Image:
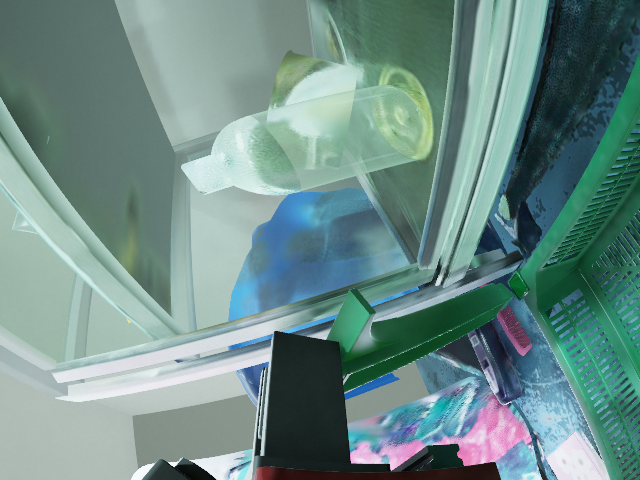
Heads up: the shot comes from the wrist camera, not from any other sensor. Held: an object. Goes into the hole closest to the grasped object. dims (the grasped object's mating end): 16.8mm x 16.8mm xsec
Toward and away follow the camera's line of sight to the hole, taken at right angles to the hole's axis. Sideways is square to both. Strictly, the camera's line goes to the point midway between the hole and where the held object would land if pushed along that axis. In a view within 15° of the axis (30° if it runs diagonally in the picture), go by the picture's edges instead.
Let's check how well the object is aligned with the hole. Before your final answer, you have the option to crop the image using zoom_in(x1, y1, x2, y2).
zoom_in(420, 210, 550, 340)
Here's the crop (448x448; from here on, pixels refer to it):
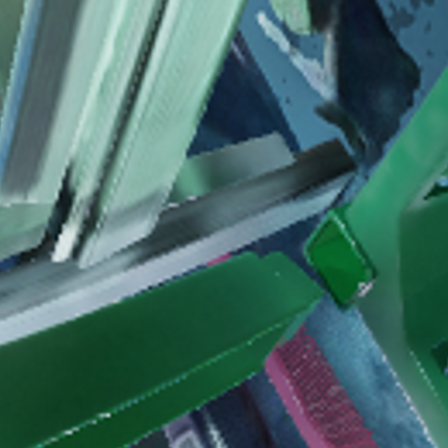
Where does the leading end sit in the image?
x=285, y=294
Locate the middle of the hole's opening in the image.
x=336, y=263
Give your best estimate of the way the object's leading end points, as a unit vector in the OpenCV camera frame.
[0.82, -0.07, 0.56]
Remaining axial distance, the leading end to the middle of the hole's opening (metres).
0.0185 m
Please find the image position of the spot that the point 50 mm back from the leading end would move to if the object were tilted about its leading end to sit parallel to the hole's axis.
x=120, y=369
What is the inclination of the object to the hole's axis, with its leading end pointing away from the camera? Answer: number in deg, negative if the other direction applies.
31
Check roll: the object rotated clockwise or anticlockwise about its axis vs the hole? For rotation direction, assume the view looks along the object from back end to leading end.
Anticlockwise
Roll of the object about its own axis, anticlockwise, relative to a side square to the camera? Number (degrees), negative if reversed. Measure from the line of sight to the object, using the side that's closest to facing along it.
25
